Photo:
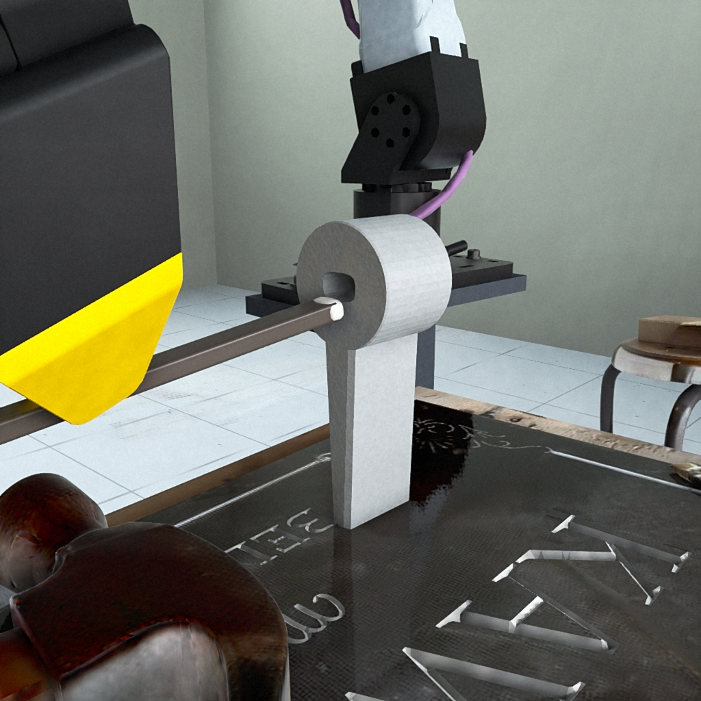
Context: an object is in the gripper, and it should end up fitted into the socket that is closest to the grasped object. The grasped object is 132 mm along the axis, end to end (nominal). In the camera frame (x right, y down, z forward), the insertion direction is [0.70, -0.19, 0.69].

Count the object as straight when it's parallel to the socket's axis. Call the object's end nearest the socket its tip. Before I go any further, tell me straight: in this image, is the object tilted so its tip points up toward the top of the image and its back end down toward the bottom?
Yes
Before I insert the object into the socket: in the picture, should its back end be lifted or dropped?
Lifted
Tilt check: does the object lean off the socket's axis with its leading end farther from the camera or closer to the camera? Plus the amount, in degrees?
9° closer
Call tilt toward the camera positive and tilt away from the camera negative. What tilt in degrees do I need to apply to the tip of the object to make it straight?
-9°
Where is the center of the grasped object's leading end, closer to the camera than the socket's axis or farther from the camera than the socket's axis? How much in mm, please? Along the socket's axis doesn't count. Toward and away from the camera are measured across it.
0.1 mm closer
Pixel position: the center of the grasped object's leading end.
(334, 306)
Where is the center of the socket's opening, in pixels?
(338, 286)
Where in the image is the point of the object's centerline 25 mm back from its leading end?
(248, 337)
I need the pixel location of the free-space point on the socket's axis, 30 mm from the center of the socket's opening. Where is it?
(242, 305)
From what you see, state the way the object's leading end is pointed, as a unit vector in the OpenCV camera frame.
[0.77, -0.31, 0.55]
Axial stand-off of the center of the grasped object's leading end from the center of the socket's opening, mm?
2.9 mm
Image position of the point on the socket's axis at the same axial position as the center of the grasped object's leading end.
(330, 288)
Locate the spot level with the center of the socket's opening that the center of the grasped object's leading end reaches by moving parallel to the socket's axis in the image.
(342, 304)
